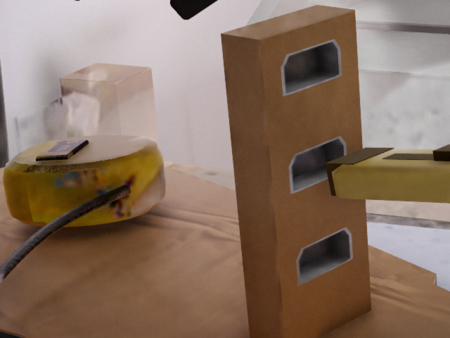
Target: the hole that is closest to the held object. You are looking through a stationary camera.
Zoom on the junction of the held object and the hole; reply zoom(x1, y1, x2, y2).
zoom(210, 20, 450, 260)
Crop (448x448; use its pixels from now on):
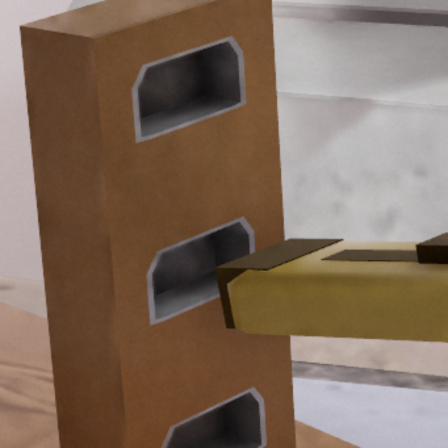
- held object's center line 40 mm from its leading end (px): (412, 287)
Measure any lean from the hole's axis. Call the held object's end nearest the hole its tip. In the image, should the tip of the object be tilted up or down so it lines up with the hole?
up
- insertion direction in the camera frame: [-0.66, -0.20, 0.72]
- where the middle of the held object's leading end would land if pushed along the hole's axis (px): (204, 268)
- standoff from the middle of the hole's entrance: 15.1 mm
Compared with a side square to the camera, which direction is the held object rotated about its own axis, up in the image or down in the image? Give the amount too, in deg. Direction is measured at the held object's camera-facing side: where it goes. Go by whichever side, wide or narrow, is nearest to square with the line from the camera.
down, 17.1°
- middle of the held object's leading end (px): (258, 282)
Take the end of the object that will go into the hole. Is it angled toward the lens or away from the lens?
Away from the lens
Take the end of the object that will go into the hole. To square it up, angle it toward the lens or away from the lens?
Toward the lens
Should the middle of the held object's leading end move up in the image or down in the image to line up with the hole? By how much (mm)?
down, 0.2 mm
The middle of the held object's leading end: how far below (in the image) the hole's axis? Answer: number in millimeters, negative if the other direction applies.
-0.2
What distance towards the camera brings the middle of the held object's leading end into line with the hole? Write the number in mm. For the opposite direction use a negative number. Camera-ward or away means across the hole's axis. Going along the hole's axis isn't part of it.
0.5
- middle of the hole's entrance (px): (202, 268)
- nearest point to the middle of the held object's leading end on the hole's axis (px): (257, 283)
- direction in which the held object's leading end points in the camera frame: [-0.63, -0.02, 0.78]
